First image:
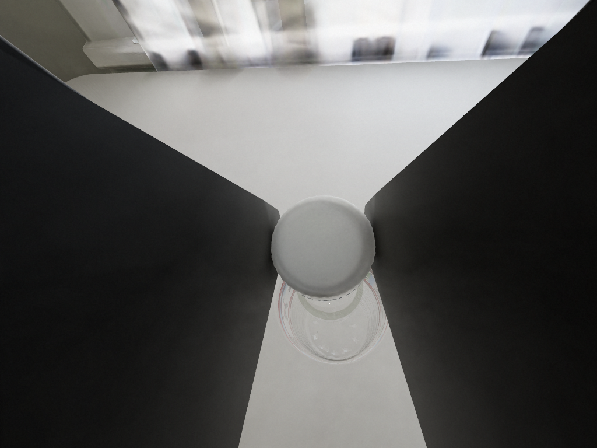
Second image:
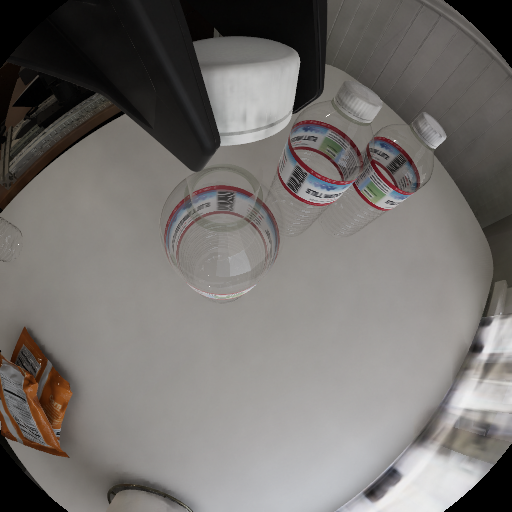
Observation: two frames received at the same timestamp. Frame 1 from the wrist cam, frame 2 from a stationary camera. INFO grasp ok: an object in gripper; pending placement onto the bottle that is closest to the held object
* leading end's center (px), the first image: (324, 254)
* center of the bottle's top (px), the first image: (329, 284)
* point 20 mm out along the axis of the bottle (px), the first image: (327, 271)
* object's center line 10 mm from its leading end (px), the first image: (322, 246)
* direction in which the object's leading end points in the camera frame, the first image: [0.13, 0.31, 0.94]
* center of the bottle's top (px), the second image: (223, 193)
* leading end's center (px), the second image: (228, 107)
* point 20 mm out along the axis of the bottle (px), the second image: (224, 158)
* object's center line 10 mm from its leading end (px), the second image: (226, 68)
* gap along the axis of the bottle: 38.4 mm
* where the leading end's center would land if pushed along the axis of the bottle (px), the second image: (224, 193)
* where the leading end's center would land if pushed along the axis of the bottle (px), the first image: (328, 283)
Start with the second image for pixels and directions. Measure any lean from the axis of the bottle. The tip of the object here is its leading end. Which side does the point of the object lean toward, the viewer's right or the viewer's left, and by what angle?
The viewer's right, 6.1°
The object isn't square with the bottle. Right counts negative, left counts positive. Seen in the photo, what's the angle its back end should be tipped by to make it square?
-6.1°
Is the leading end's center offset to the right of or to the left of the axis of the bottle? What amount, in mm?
right, 0.2 mm
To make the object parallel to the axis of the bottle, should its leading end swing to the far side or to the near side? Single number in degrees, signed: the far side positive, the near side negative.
+5.7
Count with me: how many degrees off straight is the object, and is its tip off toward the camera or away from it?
5.7 degrees, toward the camera.
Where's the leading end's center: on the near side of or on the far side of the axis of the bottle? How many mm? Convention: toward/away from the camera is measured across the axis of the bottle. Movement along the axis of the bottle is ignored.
far side, 0.1 mm
